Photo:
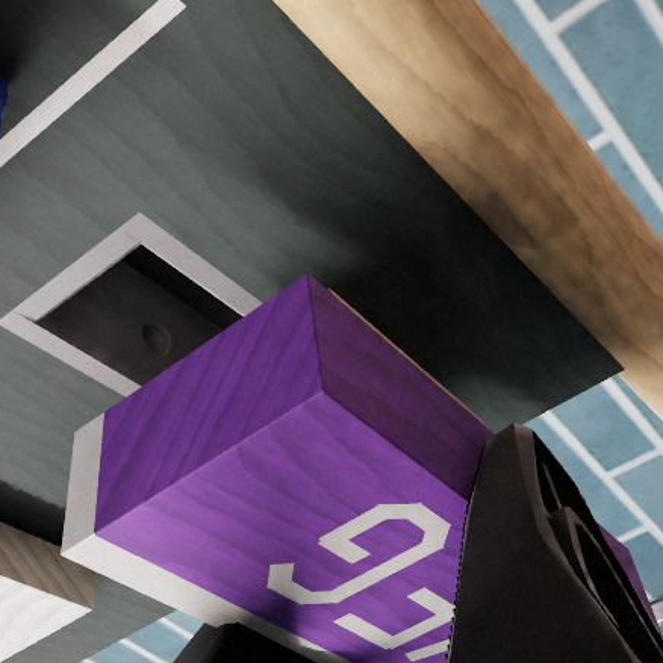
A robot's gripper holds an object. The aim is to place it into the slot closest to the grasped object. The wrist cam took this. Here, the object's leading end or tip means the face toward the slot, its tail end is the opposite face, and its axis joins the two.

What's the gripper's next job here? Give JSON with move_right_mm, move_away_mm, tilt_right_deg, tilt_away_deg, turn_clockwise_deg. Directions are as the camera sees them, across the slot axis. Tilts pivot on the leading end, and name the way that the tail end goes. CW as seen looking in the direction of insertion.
{"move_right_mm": -23.7, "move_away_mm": -1.1, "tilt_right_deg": 0, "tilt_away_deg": 3, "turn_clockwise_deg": -1}

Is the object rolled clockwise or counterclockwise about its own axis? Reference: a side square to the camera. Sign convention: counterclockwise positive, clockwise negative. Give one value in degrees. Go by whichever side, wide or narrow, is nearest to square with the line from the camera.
30.0

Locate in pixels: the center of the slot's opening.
(200, 357)

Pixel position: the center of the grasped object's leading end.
(367, 383)

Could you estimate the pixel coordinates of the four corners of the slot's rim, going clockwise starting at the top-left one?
(38, 323), (141, 244), (342, 387), (246, 445)

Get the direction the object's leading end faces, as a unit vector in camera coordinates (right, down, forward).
[-0.13, -0.67, 0.73]

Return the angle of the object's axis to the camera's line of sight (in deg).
48.4 deg

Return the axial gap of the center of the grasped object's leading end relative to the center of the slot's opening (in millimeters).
8 mm

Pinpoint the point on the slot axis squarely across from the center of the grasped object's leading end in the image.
(201, 397)

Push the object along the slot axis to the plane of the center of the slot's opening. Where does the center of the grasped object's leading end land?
(359, 344)
